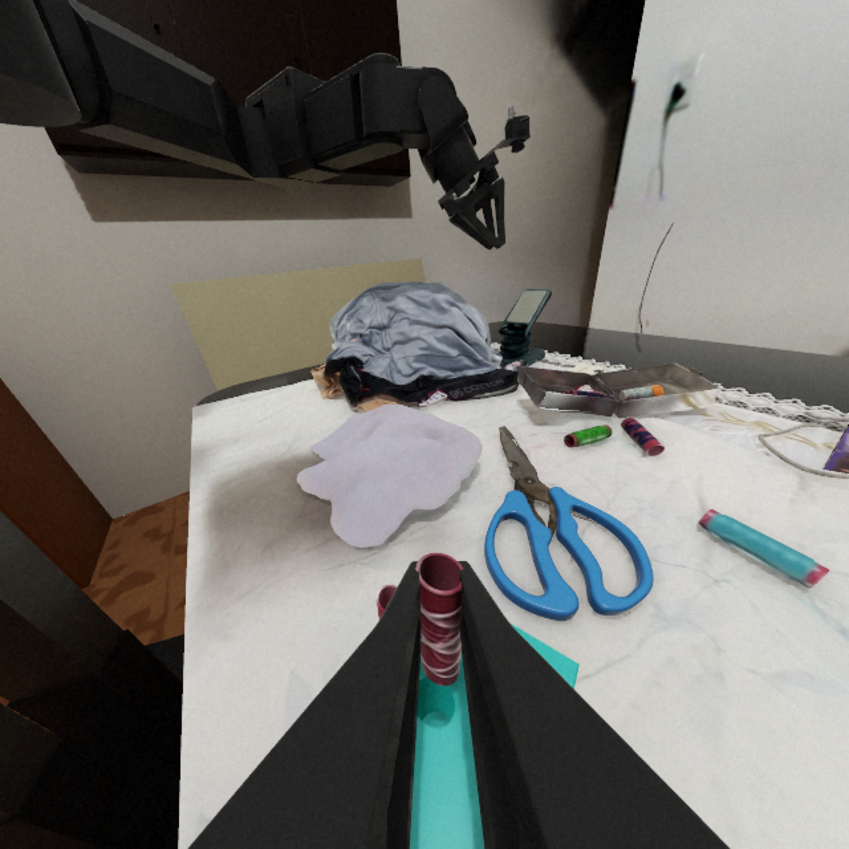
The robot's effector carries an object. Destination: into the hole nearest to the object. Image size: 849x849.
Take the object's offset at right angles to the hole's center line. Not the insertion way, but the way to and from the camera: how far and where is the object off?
6.8 mm too far from the camera
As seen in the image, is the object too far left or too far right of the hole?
Too far right
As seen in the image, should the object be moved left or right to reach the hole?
Left
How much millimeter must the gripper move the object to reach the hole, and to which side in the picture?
4.6 mm to the left
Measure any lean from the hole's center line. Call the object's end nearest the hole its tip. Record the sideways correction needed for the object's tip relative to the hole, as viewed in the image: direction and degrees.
Right, 3°
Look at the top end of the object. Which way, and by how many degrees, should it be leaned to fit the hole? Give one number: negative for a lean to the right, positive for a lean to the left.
+3°
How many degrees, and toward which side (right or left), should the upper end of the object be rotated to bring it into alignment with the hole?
3° to the left
